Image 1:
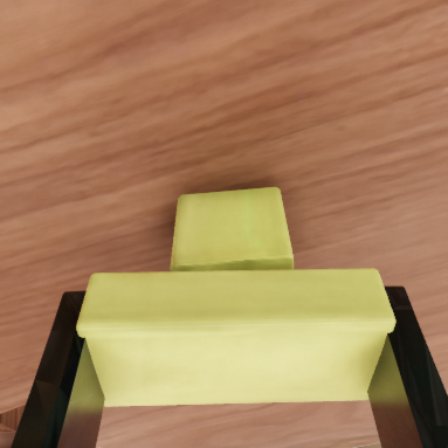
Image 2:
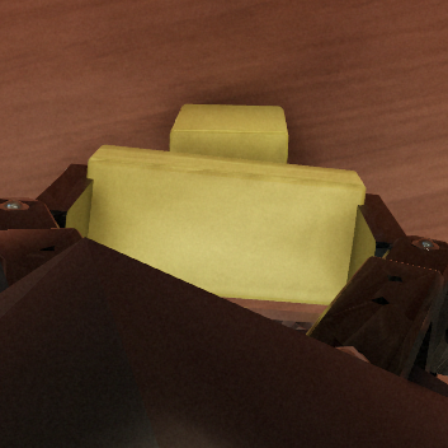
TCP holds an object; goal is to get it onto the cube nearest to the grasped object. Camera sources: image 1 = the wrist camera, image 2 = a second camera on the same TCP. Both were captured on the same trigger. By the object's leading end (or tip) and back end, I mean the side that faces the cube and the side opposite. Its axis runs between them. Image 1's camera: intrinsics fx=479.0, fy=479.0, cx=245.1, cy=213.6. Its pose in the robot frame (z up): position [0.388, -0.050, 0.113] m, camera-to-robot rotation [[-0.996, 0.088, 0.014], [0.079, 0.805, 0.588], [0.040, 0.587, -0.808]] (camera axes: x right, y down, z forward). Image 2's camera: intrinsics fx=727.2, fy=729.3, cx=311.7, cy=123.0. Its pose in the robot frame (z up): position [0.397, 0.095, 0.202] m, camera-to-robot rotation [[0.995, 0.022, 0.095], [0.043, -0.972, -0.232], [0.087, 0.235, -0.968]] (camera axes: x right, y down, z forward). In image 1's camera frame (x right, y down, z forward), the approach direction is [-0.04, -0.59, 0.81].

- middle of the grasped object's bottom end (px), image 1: (235, 311)
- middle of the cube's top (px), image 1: (236, 305)
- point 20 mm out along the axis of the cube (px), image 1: (238, 375)
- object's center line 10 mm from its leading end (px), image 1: (236, 349)
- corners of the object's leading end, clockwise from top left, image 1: (89, 269), (378, 265), (356, 346), (112, 351)
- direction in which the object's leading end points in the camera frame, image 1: [-0.03, -0.64, 0.77]
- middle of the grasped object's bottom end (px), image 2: (225, 215)
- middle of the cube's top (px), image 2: (227, 187)
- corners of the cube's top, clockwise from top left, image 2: (165, 127), (289, 130), (284, 243), (166, 242)
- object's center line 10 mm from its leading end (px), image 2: (224, 229)
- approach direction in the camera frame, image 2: [-0.09, -0.23, 0.97]
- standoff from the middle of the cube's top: 6.6 mm
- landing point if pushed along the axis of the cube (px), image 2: (225, 206)
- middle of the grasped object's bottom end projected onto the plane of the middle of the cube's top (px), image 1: (235, 291)

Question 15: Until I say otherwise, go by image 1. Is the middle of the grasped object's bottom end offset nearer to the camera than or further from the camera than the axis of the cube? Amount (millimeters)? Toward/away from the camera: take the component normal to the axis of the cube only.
nearer, 5.0 mm

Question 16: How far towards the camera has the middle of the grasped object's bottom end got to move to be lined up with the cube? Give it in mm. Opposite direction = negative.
-5.0

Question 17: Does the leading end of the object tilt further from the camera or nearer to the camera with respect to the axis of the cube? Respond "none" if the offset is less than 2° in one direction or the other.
nearer

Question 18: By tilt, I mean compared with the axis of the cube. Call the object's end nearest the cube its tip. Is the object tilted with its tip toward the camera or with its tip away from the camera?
It's tilted 4° with its tip toward the camera.

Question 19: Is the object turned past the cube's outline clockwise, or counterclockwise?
clockwise

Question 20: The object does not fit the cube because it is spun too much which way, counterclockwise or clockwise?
clockwise
